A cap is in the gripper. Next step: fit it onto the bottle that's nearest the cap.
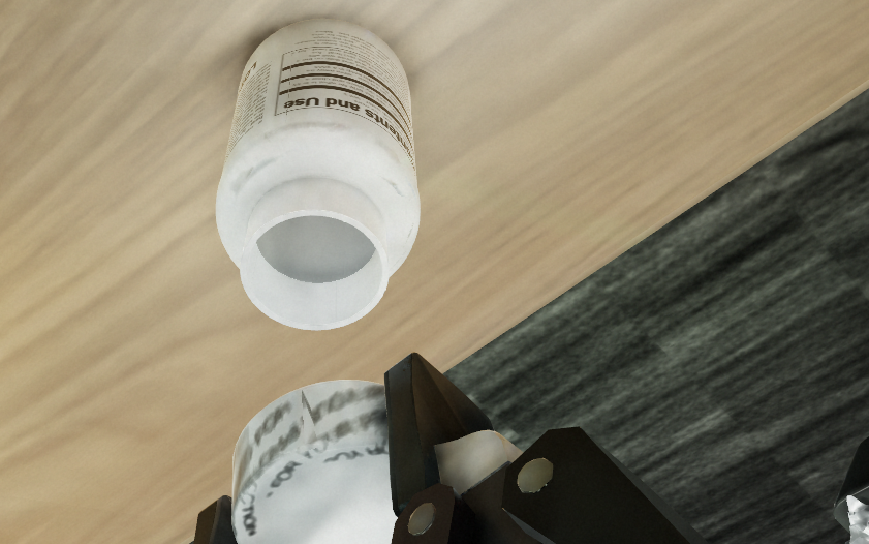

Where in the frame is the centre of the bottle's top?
(314, 273)

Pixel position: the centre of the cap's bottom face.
(337, 451)

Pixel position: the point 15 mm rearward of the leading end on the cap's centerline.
(346, 514)

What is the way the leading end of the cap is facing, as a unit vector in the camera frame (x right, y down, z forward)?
[-0.10, -0.59, 0.80]

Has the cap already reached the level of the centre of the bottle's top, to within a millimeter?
no

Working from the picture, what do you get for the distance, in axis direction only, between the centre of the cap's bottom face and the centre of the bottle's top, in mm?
36.0 mm

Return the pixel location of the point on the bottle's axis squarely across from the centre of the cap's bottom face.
(308, 392)

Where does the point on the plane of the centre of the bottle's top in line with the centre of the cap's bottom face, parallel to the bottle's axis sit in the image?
(340, 329)

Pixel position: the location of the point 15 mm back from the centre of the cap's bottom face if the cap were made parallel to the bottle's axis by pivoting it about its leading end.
(336, 514)

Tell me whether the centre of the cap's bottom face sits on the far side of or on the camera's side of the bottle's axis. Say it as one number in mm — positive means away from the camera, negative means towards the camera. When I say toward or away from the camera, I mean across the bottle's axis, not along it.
+14.9

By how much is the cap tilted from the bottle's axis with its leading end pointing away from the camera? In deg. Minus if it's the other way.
0

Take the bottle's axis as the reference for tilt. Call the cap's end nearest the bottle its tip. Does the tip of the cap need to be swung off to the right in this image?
Yes.
